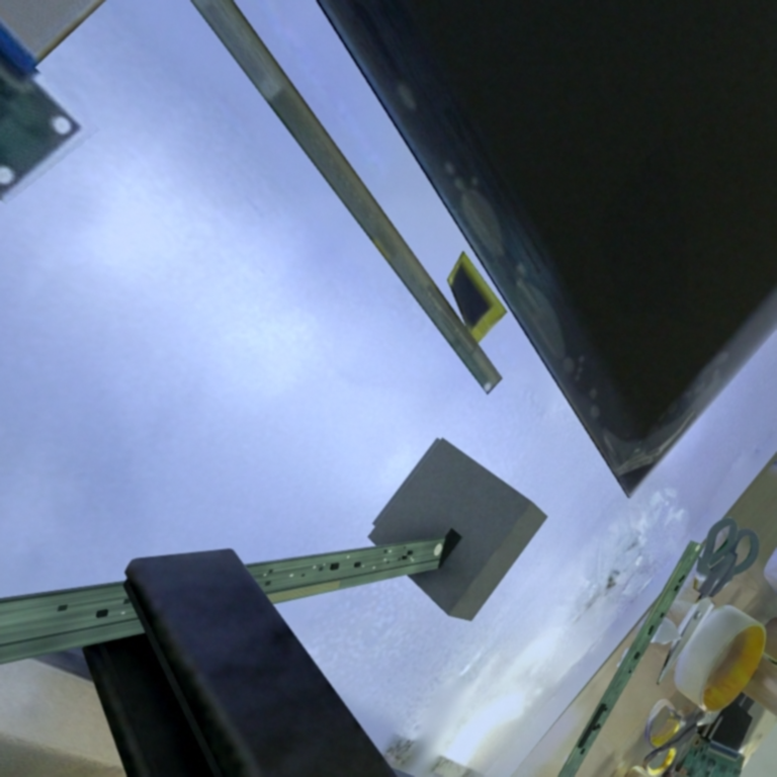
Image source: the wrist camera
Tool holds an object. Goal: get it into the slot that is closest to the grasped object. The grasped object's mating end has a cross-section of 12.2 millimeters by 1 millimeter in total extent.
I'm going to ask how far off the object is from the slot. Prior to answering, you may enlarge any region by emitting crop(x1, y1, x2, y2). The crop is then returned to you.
crop(360, 480, 490, 610)
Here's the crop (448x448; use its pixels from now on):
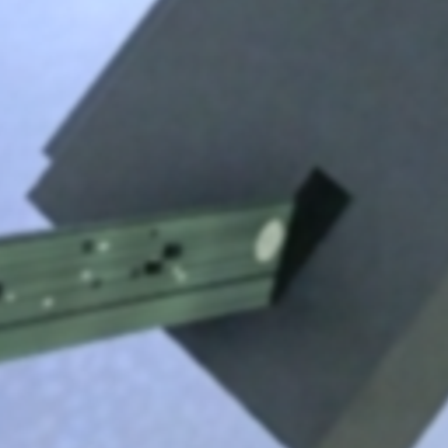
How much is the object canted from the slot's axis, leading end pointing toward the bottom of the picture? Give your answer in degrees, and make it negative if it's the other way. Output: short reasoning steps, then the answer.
Leading end at (277, 250)
30 mm back along its center line: (120, 277)
If it were straight, that would be at (161, 197)
The difference has a component of 90.5 px toward the bottom of the picture
At about 10.36 px/mm, that's 90.5 / 10.36 = 8.7 mm
Its back end leans asin(8.7 / 30) = 17° that way, so its leading end points toward the top of the picture
Answer: -17
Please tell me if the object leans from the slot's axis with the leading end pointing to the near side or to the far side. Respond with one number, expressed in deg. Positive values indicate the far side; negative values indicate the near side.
-2
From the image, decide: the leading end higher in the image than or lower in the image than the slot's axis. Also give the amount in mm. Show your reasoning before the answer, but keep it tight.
Leading end at (277, 250), slot at (289, 241)
Gap along the axis ≈ 3.8 mm
Pushed straight in, it lands at (290, 255)
Its miss has a component of 12.4 px toward the bottom of the picture
Scale that way ≈ 9.06 px/mm
Offset = 12.4 / 9.06 = 1.4 mm
Answer: 1.4 mm lower
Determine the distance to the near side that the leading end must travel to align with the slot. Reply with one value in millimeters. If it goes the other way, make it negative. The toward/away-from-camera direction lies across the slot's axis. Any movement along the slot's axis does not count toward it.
-0.8
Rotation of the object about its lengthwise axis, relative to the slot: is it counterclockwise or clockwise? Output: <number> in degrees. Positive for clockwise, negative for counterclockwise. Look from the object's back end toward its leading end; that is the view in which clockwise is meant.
-16
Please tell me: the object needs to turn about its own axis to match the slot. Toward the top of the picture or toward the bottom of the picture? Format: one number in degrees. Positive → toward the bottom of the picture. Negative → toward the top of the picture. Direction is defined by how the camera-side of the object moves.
16
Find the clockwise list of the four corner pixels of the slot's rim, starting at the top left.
(315, 165), (353, 196), (262, 319), (225, 286)
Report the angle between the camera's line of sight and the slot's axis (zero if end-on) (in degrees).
24
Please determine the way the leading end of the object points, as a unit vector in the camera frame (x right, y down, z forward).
[0.59, 0.13, 0.80]
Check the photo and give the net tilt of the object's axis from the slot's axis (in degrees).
17
